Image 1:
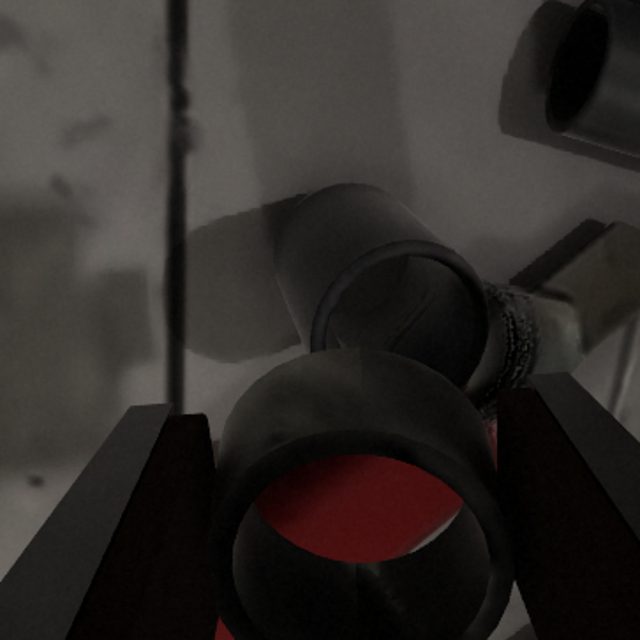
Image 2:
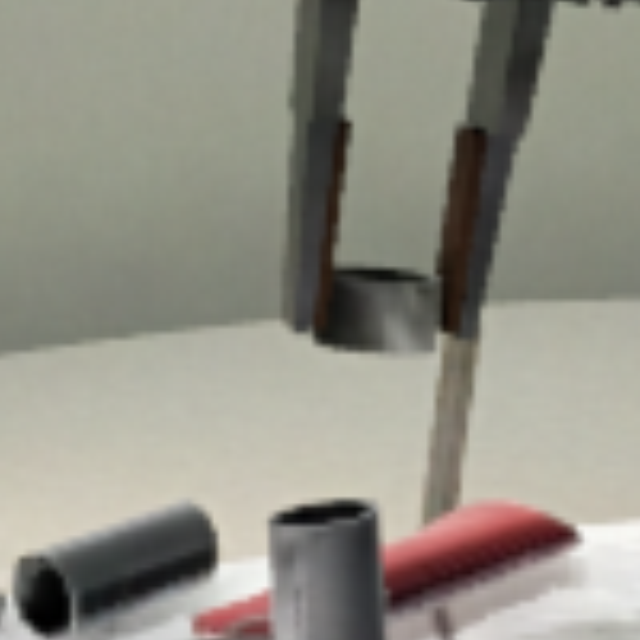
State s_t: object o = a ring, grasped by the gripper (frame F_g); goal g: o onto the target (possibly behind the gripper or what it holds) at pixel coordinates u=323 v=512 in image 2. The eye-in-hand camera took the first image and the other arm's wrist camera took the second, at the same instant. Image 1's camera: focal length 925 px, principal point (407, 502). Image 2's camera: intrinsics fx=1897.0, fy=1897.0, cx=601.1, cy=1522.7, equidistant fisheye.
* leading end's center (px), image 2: (373, 348)
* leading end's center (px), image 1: (357, 467)
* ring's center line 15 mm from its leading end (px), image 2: (381, 282)
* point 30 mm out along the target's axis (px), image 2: (311, 385)
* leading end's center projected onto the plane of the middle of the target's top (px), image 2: (386, 504)
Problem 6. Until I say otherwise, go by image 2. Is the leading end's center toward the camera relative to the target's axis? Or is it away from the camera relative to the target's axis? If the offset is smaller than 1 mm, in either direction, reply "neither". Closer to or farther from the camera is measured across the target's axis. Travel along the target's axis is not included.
away
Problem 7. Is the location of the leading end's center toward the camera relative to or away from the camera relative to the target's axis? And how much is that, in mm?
away, 2 mm
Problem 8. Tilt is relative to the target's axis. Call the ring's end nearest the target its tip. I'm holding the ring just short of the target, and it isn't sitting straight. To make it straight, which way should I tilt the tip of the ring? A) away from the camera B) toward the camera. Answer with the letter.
A
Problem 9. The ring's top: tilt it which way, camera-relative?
Toward the camera.
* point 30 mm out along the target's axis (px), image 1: (472, 424)
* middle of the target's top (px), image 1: (402, 335)
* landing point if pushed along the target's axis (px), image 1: (298, 345)
